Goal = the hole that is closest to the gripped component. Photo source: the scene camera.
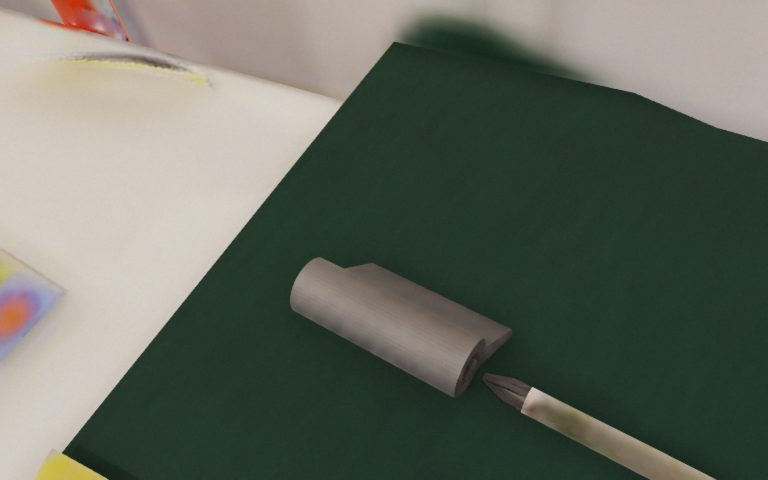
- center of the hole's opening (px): (470, 368)
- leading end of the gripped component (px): (483, 377)
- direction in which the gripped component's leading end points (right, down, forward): [-0.85, -0.38, 0.37]
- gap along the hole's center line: 3.1 mm
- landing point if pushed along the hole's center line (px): (470, 370)
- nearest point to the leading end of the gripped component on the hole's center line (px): (483, 375)
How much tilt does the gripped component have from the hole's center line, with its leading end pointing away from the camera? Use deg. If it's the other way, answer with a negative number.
-1
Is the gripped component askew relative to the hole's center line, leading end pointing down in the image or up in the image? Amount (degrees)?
down, 1 degree
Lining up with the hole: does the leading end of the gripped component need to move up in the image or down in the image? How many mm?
up, 0.5 mm
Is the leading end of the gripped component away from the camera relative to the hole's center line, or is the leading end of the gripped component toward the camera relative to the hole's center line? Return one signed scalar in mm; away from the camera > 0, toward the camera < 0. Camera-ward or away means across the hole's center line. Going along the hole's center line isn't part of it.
1.5
